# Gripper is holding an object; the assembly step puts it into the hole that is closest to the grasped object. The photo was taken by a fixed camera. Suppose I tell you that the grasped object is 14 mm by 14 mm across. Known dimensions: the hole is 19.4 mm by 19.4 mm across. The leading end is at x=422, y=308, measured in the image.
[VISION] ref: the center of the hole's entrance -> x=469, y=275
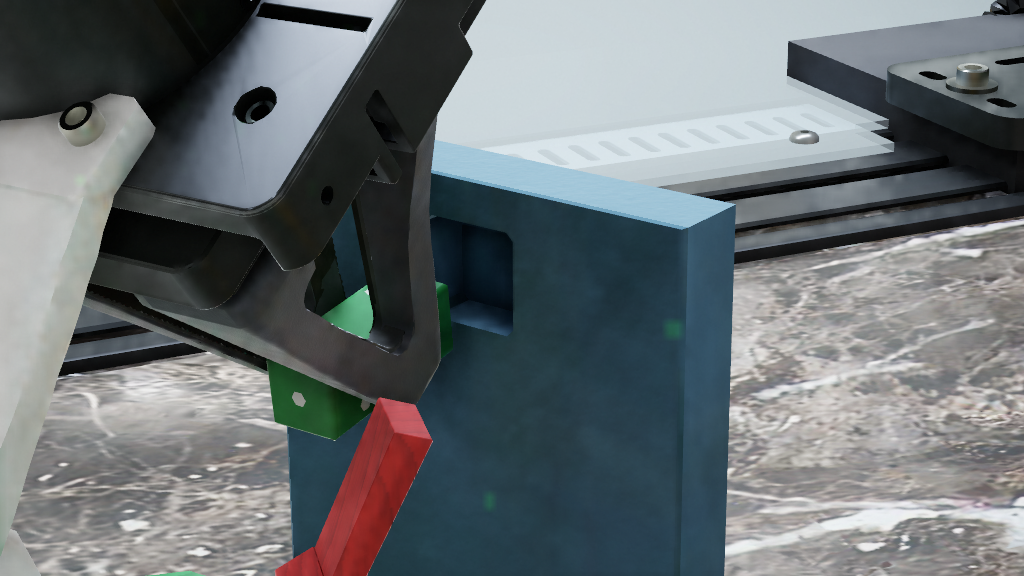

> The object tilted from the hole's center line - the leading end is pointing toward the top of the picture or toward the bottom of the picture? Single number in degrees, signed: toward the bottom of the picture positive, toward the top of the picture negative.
-8.2
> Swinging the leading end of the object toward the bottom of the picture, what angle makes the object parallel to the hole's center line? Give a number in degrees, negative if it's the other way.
8.2
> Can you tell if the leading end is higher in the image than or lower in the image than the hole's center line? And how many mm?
lower, 2 mm
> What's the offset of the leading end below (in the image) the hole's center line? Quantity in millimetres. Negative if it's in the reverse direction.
2
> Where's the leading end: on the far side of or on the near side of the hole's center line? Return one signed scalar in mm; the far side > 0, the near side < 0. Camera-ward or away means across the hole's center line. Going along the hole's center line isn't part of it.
11
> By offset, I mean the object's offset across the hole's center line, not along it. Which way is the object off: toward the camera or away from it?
Away from the camera, 11 mm.
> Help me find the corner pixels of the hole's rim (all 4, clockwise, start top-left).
x=425, y=213, x=512, y=234, x=513, y=338, x=427, y=314
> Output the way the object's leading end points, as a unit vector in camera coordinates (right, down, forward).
[0.55, -0.42, 0.73]
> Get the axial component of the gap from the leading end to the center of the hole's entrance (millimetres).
3 mm
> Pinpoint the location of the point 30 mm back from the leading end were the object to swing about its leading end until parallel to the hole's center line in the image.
x=310, y=360
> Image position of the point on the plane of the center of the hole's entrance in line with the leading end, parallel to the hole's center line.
x=431, y=304
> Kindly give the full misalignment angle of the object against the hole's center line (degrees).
8.2°
